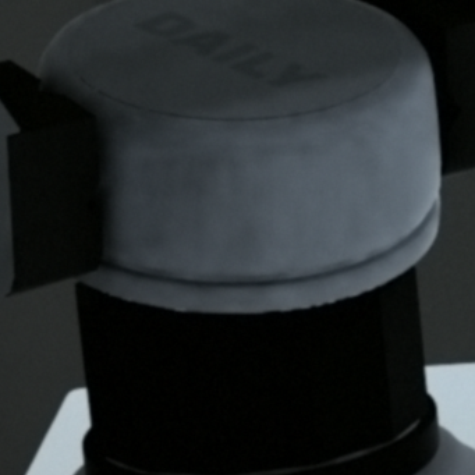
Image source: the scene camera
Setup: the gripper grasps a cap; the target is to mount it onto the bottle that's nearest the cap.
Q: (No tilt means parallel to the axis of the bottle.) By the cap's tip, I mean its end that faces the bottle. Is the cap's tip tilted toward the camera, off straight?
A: No.
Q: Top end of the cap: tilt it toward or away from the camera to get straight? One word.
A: away
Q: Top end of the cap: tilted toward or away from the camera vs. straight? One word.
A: toward
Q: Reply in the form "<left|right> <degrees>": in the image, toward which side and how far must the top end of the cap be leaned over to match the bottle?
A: left 5
